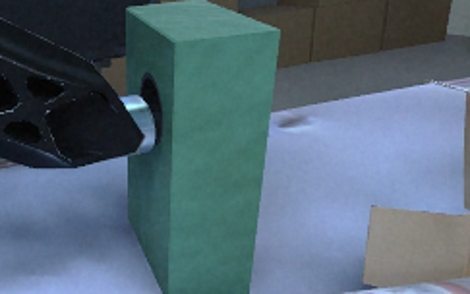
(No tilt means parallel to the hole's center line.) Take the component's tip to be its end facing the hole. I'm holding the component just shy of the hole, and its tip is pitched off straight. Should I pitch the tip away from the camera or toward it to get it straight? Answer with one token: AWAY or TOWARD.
TOWARD

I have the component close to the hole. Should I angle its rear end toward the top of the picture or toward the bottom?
Top

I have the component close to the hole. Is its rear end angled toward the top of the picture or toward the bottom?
Bottom

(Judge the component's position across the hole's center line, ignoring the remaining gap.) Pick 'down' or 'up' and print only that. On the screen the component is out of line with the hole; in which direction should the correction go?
up
